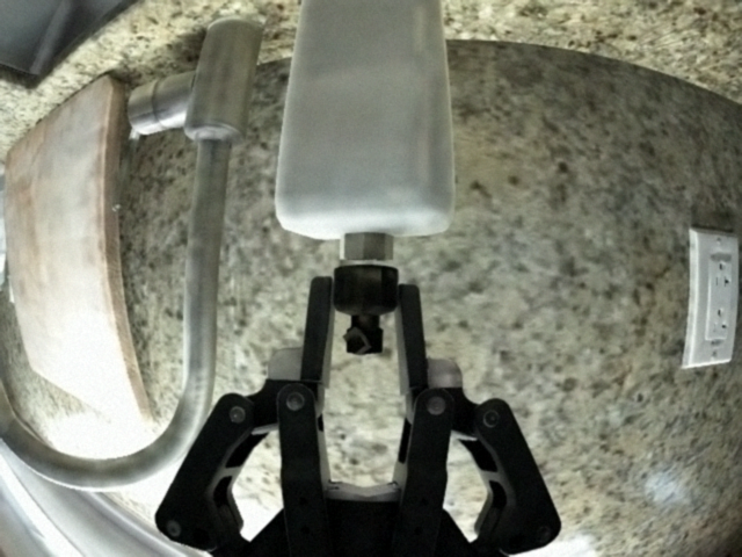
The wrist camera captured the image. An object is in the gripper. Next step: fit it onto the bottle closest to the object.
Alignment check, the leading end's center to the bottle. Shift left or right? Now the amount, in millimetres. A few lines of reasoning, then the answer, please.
Leading end at (366, 269), bottle at (366, 259)
Gap along the axis ≈ 3.6 mm
Pushed straight on, it lands at (366, 259)
Its miss has a component of 0.7 px right
Scale that way ≈ 2.73 px/mm
Offset = 0.7 / 2.73 = 0.3 mm
Final answer: left, 0.3 mm
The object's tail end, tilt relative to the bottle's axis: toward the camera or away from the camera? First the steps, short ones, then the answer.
Leading end at (366, 269)
30 mm back along its center line: (364, 352)
If it were straight, that would be at (364, 350)
The difference has a component of 2.2 px toward the camera
At about 0.65 px/mm, that's 2.2 / 0.65 = 3.4 mm
Its tail end leans asin(3.4 / 30) = 7° that way, so its leading end points away from the camera
Final answer: toward
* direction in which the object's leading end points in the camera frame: [0.03, -1.00, 0.10]
